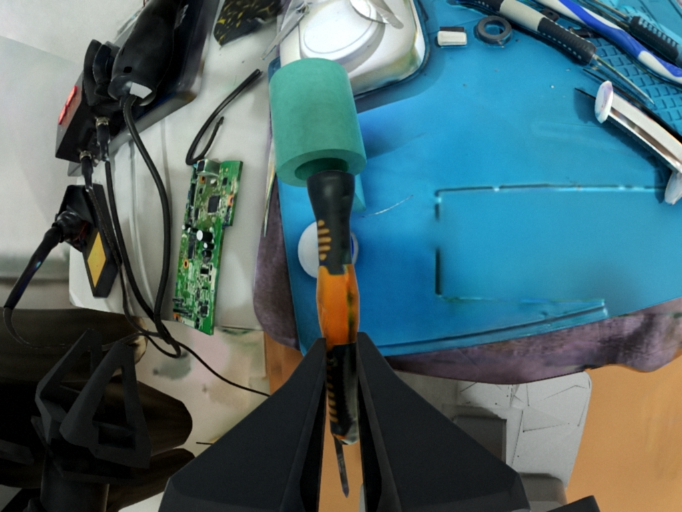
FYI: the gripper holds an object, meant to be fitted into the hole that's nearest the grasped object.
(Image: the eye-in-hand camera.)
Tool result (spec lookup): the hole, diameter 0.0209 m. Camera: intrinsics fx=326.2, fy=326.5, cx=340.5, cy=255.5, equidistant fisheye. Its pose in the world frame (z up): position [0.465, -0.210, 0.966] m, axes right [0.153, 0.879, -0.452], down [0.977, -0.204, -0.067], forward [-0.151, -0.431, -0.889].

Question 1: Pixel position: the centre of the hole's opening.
(321, 170)
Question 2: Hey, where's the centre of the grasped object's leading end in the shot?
(330, 174)
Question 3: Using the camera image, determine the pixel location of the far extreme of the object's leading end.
(331, 180)
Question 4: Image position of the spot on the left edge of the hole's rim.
(294, 174)
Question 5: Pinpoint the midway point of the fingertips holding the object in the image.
(341, 348)
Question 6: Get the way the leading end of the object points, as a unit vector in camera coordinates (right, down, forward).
[-0.06, -1.00, 0.04]
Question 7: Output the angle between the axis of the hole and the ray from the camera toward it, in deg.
66 deg
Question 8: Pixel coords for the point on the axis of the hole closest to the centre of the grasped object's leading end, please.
(322, 176)
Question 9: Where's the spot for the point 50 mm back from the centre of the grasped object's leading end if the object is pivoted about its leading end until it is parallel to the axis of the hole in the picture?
(351, 310)
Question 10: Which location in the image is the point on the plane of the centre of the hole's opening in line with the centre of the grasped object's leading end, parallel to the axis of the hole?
(329, 167)
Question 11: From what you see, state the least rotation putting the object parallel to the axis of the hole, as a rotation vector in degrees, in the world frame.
[0, -3, 8]
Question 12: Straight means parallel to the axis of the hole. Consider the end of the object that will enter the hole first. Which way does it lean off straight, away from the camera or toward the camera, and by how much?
Toward the camera, 6°
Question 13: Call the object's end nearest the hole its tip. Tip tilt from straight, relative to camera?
6° toward the camera.
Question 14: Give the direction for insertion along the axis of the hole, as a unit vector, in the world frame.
[-1.00, 0.00, 0.00]
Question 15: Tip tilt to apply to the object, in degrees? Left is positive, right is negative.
+5°
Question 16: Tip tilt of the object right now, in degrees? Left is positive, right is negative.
-5°
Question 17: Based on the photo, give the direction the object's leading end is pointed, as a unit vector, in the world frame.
[-0.99, 0.13, 0.06]
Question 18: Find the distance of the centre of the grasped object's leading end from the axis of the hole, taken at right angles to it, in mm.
3.2 mm
